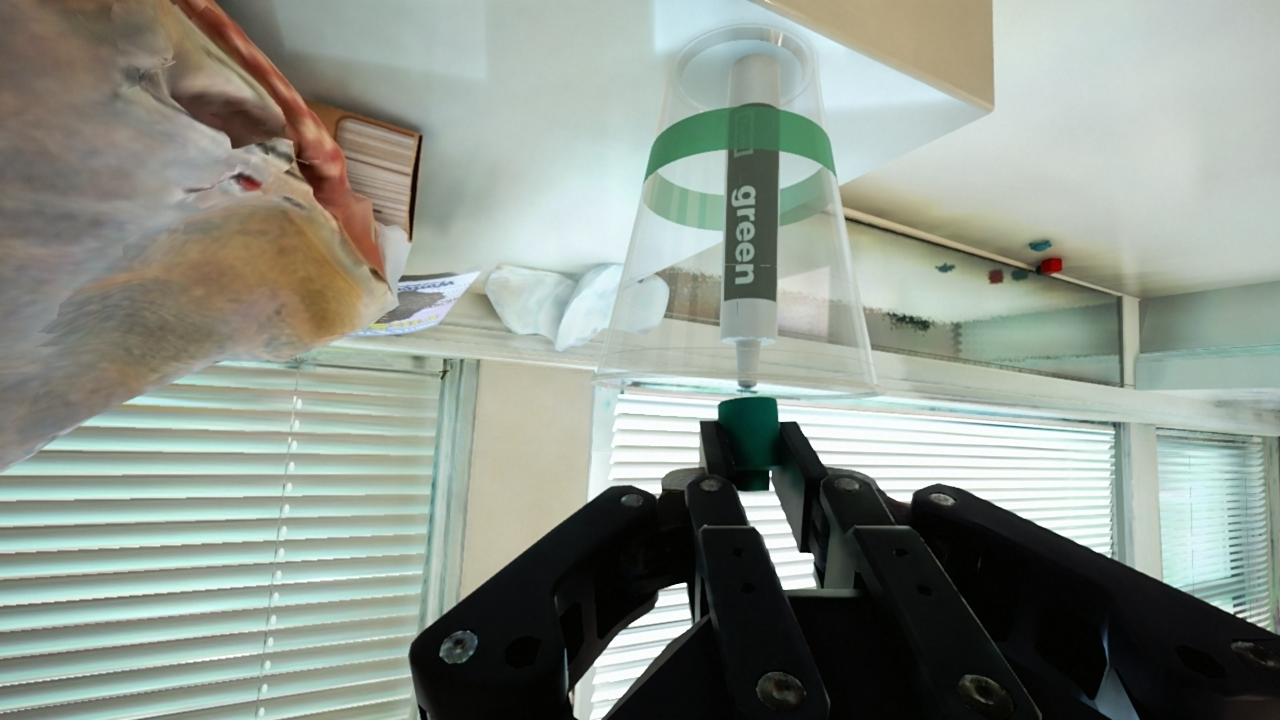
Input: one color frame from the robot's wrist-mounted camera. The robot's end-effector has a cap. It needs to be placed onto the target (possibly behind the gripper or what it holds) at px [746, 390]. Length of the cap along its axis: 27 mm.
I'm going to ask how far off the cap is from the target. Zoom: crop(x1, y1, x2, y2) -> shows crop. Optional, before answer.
crop(680, 360, 830, 510)
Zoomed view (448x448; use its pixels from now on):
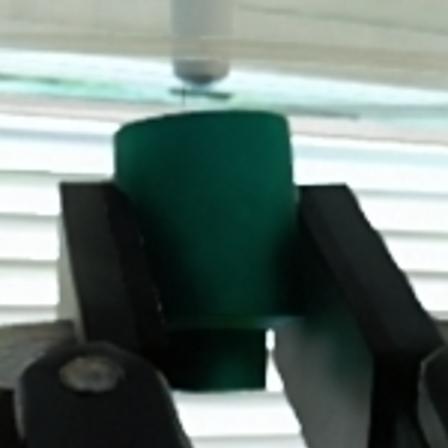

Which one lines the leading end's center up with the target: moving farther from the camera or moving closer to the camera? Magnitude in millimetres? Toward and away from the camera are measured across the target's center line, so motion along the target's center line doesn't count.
Unclear from this view: somewhere between 12.0 mm closer and 8.0 mm farther. A closer look or another angle would help.

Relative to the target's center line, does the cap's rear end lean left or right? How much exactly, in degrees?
Right, 5°

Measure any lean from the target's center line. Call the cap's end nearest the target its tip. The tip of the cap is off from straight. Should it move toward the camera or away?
toward

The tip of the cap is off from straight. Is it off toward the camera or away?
away

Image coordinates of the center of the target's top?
(200, 89)

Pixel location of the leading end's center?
(199, 123)

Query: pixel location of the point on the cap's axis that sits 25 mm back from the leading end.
(213, 369)

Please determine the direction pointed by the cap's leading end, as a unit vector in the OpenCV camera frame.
[0.00, -0.96, 0.27]

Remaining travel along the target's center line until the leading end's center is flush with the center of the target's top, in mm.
3.6 mm

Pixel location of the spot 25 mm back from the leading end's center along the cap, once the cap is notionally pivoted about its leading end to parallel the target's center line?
(192, 367)

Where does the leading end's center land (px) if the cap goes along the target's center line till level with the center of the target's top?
(200, 88)

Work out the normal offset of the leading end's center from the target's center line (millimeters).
1.9 mm
